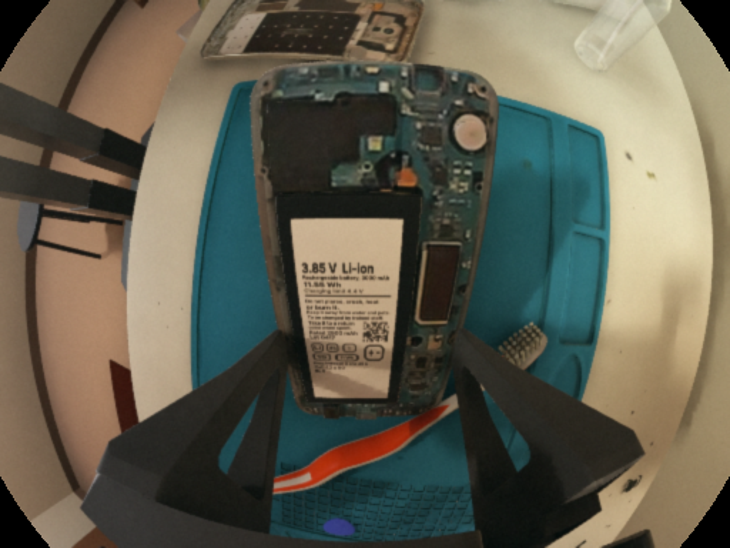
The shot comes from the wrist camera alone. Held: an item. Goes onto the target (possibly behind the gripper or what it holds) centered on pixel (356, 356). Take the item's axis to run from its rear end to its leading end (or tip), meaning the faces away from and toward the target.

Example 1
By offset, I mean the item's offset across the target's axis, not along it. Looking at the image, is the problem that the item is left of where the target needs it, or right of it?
It's right of it.
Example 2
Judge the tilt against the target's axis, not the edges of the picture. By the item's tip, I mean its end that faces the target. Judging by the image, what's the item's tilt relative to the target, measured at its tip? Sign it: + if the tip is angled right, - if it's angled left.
-5°
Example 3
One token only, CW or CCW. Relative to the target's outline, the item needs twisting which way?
CW
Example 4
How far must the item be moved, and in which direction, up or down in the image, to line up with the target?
34.1 mm down
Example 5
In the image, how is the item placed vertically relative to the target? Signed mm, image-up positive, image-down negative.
+34.1 mm
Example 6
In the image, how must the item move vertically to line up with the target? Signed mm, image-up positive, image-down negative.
-34.1 mm
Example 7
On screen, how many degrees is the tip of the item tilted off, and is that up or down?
28°, up
